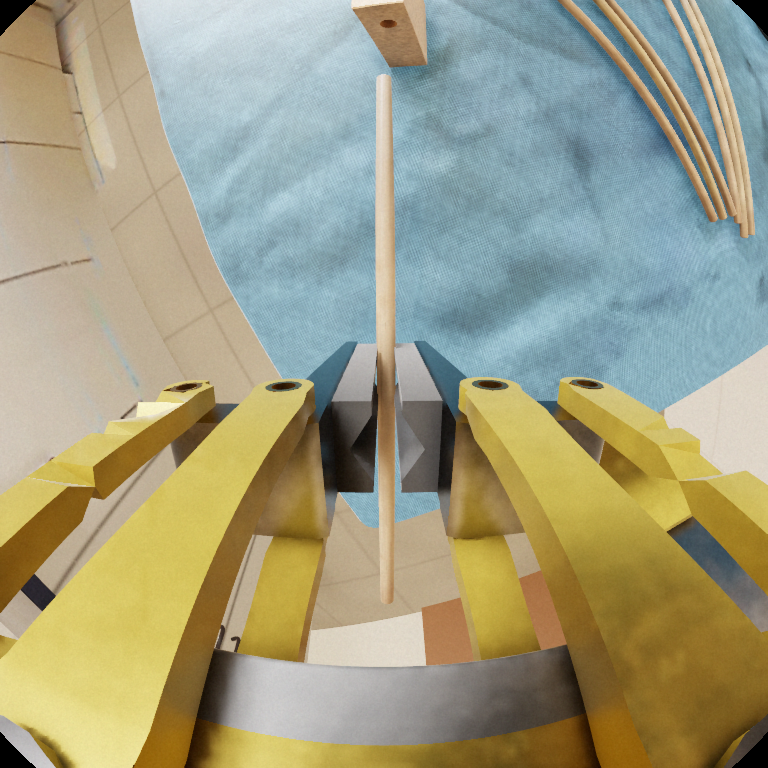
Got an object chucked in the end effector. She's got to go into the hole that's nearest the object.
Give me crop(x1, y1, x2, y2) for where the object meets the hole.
crop(300, 0, 480, 180)
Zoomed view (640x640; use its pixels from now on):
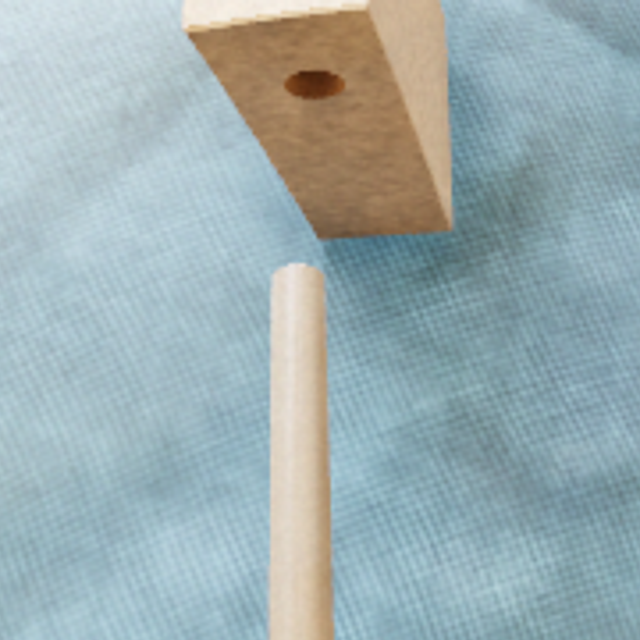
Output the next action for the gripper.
Swing the object's back end 6.0° further from the camera, pivoting on its leading end. Move the object 2 mm to the right and 6 mm further from the camera. Then push it straight in.
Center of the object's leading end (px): (298, 273)
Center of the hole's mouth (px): (314, 84)
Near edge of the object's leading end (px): (298, 261)
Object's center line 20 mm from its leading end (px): (300, 438)
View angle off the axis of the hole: 56.3°
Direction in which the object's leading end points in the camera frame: [-0.01, -0.95, -0.31]
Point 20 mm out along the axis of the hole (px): (315, 224)
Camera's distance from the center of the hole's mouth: 16.2 cm
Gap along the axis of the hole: 29 mm
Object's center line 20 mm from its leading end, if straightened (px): (299, 445)
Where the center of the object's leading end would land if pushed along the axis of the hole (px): (297, 57)
